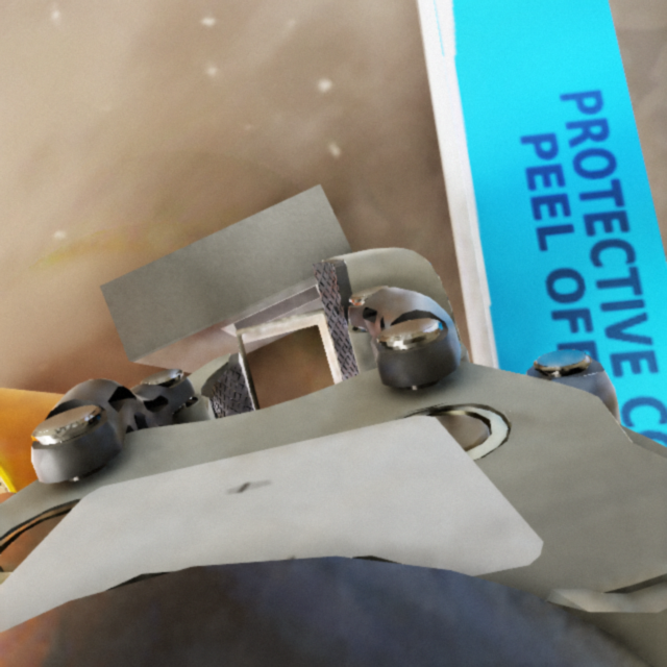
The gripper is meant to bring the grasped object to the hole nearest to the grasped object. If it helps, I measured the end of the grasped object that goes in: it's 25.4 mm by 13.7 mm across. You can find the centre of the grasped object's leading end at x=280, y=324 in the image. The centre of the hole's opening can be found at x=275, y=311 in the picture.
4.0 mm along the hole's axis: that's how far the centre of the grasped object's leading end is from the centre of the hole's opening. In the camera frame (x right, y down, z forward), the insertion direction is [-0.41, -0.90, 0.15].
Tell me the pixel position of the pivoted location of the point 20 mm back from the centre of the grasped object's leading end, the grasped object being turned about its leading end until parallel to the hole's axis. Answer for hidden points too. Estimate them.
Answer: x=309, y=389
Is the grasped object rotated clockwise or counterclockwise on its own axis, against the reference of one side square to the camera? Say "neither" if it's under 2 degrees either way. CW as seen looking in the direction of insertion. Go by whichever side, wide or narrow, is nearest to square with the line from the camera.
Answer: Clockwise
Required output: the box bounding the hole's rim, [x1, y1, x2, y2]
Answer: [224, 285, 320, 335]
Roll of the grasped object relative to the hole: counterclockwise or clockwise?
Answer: Clockwise
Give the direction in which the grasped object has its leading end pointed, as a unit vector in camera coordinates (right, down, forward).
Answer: [-0.28, -0.94, 0.17]
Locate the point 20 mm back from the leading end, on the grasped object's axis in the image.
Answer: x=300, y=393
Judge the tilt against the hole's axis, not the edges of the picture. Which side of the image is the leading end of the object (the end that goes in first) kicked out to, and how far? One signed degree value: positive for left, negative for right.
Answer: -8°
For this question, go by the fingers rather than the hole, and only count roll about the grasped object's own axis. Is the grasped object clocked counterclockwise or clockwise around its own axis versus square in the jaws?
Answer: Clockwise
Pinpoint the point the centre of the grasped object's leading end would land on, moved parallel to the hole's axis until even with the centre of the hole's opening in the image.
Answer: x=274, y=311
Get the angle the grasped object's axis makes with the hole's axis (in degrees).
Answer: 8 degrees
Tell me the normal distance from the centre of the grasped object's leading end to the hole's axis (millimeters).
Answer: 0.2 mm
